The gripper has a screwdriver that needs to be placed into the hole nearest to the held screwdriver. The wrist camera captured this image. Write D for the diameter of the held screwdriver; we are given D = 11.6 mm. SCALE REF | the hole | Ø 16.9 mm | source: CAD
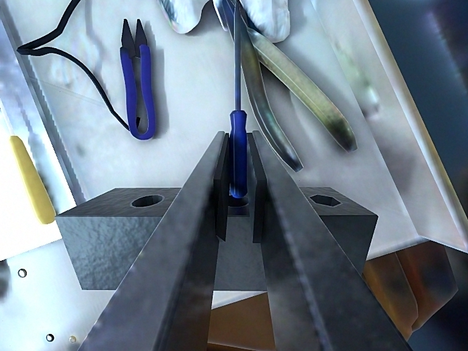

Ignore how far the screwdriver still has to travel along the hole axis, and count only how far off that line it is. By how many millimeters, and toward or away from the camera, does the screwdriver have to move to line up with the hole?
5 mm toward the camera.

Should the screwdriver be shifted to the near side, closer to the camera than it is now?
Yes

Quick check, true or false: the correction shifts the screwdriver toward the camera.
True

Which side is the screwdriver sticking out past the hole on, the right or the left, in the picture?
right

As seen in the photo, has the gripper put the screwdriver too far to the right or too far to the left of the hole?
It has put it too far to the right.
